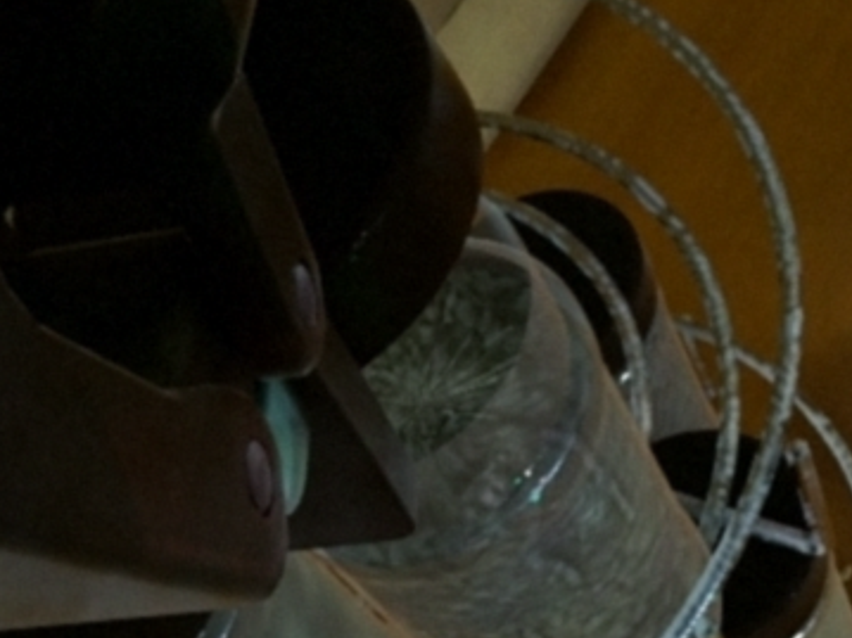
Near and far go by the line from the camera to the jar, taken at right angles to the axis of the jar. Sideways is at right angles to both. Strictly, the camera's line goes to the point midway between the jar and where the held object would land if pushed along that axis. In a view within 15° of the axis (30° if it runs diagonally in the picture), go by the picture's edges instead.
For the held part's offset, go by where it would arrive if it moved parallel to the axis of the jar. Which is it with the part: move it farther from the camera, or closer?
Move it farther from the camera, 1 mm.
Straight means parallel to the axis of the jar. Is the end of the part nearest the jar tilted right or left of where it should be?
right
